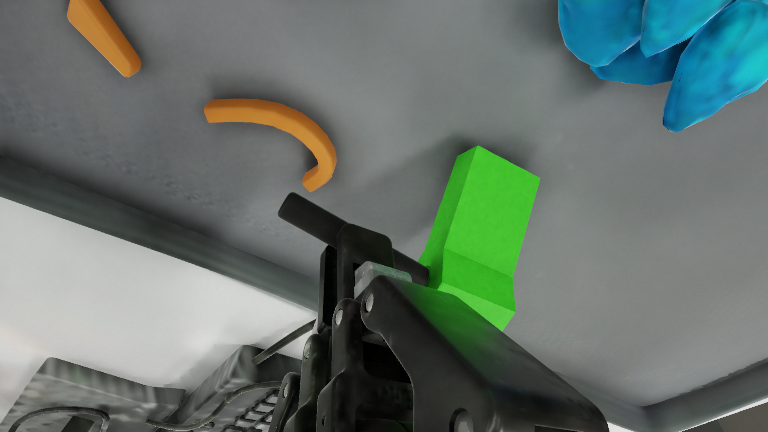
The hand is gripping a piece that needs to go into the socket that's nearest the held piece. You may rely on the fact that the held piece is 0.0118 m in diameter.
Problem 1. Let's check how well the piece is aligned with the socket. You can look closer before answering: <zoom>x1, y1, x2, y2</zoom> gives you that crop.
<zoom>360, 240, 460, 340</zoom>
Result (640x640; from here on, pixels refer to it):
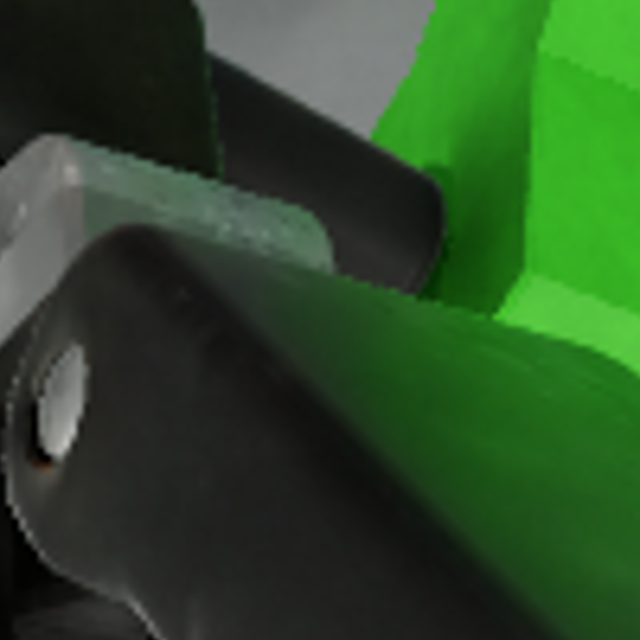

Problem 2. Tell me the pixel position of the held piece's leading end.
[408, 263]

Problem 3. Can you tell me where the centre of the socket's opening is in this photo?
[404, 255]

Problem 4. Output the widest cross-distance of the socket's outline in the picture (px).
201 px

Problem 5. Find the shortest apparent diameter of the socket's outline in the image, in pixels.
79 px

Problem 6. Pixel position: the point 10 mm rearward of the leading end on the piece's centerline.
[284, 194]

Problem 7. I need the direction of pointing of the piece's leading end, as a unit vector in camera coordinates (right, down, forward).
[0.85, 0.49, 0.20]

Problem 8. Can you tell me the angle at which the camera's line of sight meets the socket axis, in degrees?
67 deg

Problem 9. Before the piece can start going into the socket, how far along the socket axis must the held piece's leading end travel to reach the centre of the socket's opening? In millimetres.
2 mm

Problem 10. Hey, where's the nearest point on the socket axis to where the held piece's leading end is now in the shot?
[376, 243]

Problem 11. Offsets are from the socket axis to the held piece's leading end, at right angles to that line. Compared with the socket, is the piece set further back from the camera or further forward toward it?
Further forward

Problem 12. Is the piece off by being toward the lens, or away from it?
Toward the lens, 6 mm.

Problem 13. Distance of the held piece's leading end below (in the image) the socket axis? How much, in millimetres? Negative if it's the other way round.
0

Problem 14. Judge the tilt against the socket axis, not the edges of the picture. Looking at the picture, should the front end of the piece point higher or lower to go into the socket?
higher

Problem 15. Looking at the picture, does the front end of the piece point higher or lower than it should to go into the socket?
lower

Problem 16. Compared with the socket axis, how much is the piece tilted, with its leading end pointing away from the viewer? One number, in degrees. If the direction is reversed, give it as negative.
-2

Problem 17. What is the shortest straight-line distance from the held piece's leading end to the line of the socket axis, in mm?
6 mm
